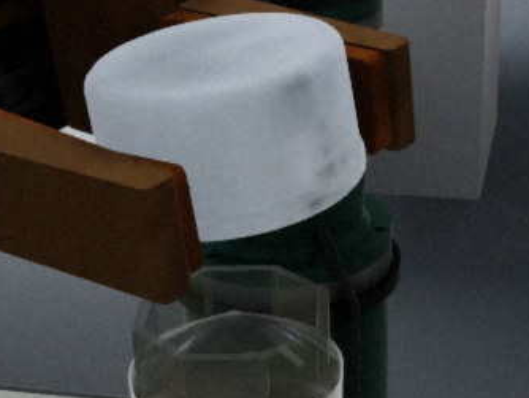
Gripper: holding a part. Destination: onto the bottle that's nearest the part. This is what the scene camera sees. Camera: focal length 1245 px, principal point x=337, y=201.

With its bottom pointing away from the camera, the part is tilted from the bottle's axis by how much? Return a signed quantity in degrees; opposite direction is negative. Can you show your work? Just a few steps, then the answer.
Bottom at x=237, y=181
10 mm back along its center line: x=221, y=102
If it were straight, that would be at x=232, y=100
The difference has a component of 0.3 px nearer to the camera
At about 2.96 px/mm, that's 0.3 / 2.96 = 0.1 mm
Its tail end leans asin(0.1 / 10) = 1° that way, so its bottom points further from the camera
=> 1

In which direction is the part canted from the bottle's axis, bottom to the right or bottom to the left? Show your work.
Bottom at x=237, y=181
10 mm back along its center line: x=221, y=102
If it were straight, that would be at x=232, y=100
The difference has a component of 11.1 px to the left
At about 8.89 px/mm, that's 11.1 / 8.89 = 1.2 mm
Its tail end leans asin(1.2 / 10) = 7° that way, so its bottom points to the right
=> right

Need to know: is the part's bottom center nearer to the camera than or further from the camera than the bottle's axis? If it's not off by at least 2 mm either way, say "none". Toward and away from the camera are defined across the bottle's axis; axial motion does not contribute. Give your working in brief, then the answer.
Bottom at x=237, y=181, bottle at x=233, y=309
Gap along the axis ≈ 17.2 mm
Pushed straight on, it lands at x=244, y=311
Its miss has a component of 3.5 px nearer to the camera
Scale that way ≈ 3.99 px/mm
Offset = 3.5 / 3.99 = 0.9 mm
=> none

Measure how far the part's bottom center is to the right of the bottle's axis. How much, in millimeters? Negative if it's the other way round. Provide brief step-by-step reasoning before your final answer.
Bottom at x=237, y=181, bottle at x=233, y=309
Gap along the axis ≈ 17.2 mm
Pushed straight on, it lands at x=244, y=311
Its miss has a component of 11.0 px to the right
Scale that way ≈ 8.21 px/mm
Offset = 11.0 / 8.21 = 1.3 mm
=> 1.3
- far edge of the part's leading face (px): x=233, y=133
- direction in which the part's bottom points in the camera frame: [0.14, 0.89, 0.43]
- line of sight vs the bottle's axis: 61 degrees
